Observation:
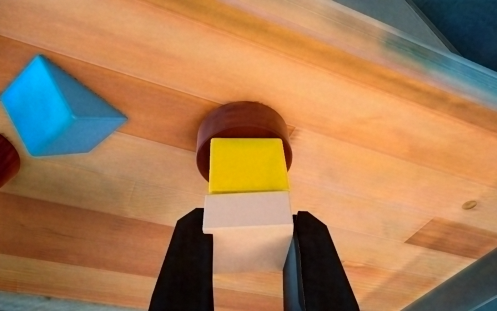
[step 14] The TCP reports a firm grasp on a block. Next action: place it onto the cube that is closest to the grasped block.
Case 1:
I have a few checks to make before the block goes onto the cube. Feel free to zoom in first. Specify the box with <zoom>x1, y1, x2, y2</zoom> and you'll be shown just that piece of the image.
<zoom>170, 110, 340, 280</zoom>
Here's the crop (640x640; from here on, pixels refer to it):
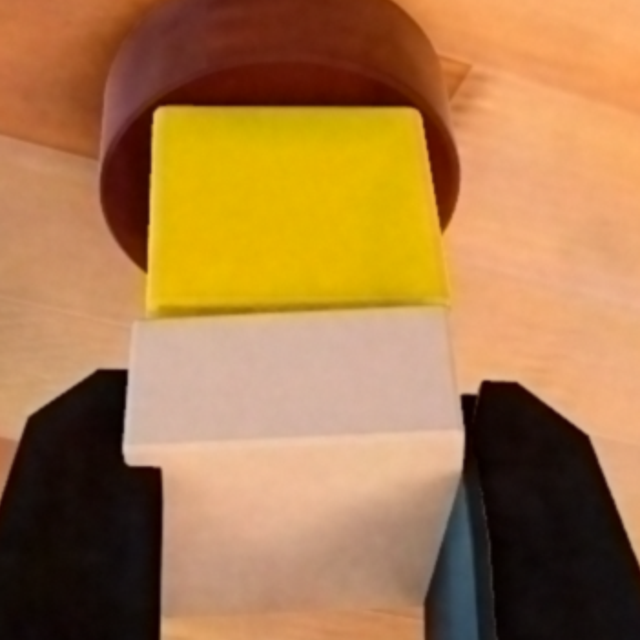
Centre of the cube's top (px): (294, 401)
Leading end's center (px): (297, 404)
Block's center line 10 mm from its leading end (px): (299, 494)
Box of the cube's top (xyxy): [144, 304, 457, 487]
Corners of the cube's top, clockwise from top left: (144, 305), (457, 304), (422, 483), (150, 487)
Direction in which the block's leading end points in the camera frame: [-0.02, -0.70, 0.71]
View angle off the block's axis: 54 degrees
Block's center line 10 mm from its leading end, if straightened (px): (302, 493)
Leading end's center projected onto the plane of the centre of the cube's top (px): (296, 389)
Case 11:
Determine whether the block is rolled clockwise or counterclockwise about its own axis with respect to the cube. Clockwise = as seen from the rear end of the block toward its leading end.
Counterclockwise
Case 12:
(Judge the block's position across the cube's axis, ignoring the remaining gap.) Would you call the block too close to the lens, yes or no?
Yes
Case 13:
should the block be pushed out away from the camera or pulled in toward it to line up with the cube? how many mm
pushed out away from the camera, 2 mm
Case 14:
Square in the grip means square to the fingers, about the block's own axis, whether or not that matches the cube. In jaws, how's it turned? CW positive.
-8°
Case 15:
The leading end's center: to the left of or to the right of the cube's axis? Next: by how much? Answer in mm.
0 mm
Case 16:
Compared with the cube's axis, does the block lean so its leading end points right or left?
Right
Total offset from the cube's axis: 2 mm
